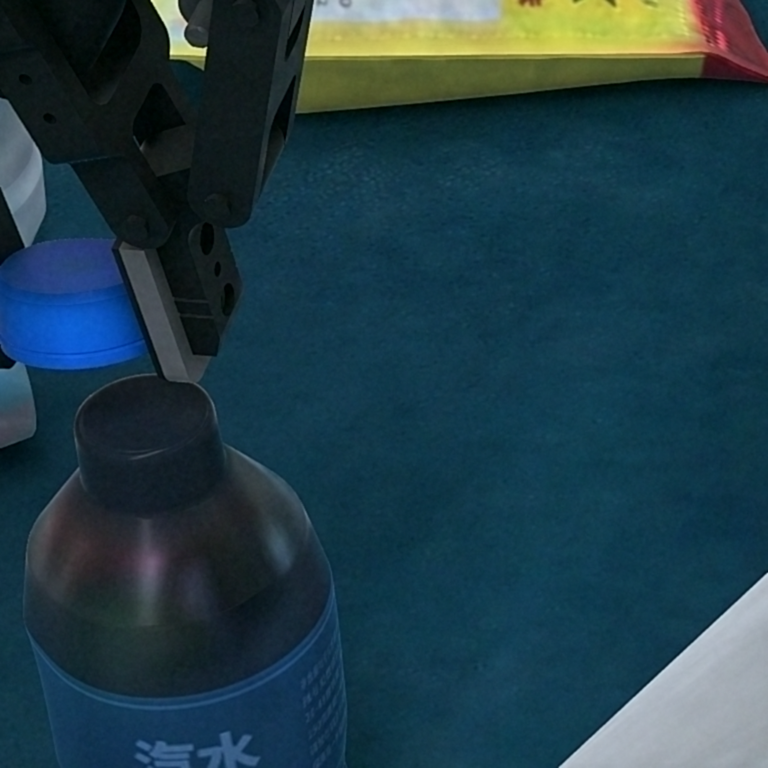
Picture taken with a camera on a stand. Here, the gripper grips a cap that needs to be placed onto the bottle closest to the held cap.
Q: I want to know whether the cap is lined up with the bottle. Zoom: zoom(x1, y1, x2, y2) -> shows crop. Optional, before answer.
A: zoom(0, 210, 310, 520)
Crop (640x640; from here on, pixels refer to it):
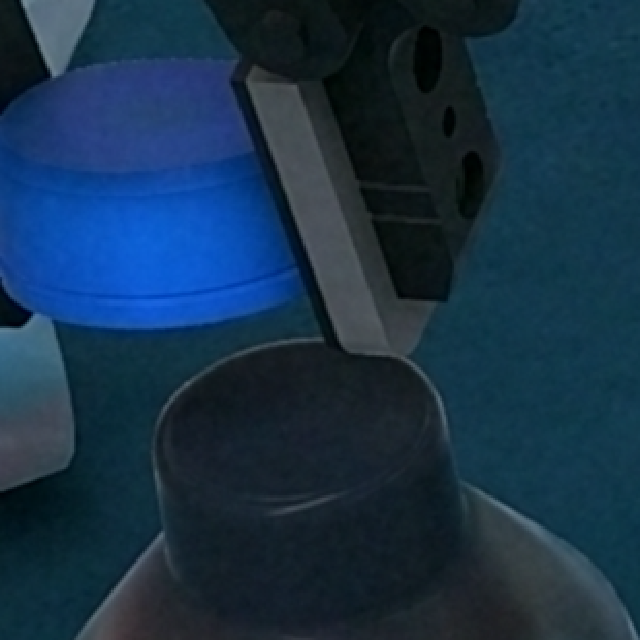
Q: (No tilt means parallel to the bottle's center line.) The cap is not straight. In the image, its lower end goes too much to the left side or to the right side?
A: left
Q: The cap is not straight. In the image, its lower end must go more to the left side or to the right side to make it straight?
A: right
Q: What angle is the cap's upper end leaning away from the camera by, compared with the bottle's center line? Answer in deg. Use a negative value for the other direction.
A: +13
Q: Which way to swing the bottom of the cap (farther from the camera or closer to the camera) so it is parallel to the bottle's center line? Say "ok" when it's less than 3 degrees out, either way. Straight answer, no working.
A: Farther
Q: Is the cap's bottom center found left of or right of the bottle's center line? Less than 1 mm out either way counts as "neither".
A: Left
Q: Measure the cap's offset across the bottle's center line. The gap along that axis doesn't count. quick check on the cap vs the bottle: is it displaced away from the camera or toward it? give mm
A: away from the camera, 7.4 mm
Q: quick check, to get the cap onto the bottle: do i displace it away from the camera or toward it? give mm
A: toward the camera, 7.4 mm
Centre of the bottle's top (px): [294, 417]
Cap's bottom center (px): [183, 257]
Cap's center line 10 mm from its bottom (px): [170, 159]
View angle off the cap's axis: 68 degrees
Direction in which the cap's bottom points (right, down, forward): [0.08, 0.91, 0.40]
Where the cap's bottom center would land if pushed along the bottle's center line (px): [207, 385]
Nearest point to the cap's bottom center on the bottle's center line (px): [270, 288]
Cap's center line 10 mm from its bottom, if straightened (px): [167, 171]
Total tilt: 14 degrees
